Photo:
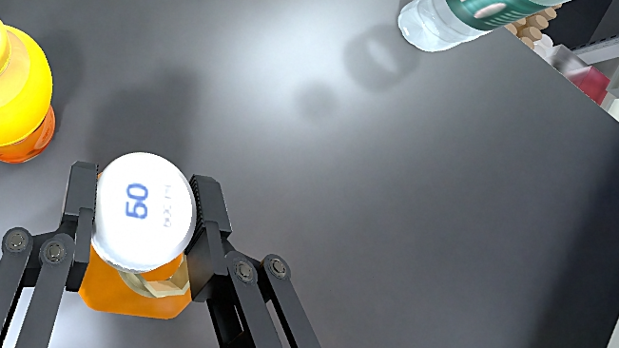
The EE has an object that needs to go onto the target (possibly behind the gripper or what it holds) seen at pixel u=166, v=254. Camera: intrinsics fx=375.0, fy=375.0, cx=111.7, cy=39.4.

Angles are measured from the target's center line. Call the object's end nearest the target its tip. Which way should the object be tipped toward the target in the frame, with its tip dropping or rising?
rising
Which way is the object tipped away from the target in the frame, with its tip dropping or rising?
dropping
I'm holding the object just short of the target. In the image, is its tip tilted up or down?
Down
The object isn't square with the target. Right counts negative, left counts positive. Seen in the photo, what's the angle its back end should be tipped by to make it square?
2.7°
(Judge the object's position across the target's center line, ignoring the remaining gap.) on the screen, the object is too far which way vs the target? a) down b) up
b
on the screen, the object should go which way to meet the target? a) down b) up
a
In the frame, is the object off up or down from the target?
up
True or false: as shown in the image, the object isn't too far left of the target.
False
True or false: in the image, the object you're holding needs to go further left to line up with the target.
False
